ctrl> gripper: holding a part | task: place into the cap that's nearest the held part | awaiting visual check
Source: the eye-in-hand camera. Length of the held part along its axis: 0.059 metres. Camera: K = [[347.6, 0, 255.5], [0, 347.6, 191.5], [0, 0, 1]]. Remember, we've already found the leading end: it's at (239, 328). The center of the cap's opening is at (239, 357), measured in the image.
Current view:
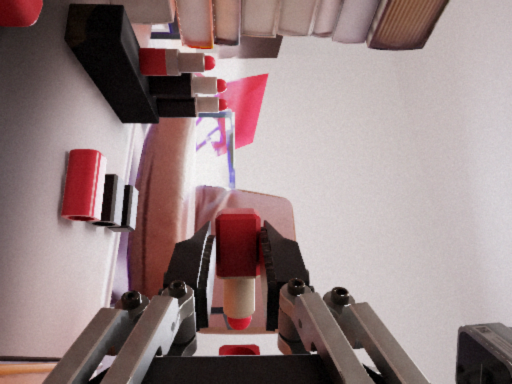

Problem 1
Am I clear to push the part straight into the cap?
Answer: Not yet. Shift the part 0.0044 m nearer to the camera. Then guide it straight in.

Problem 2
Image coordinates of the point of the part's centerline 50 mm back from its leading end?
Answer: (238, 230)

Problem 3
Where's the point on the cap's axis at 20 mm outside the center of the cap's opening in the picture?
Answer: (239, 319)

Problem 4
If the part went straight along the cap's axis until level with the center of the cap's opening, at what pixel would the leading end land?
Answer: (239, 351)
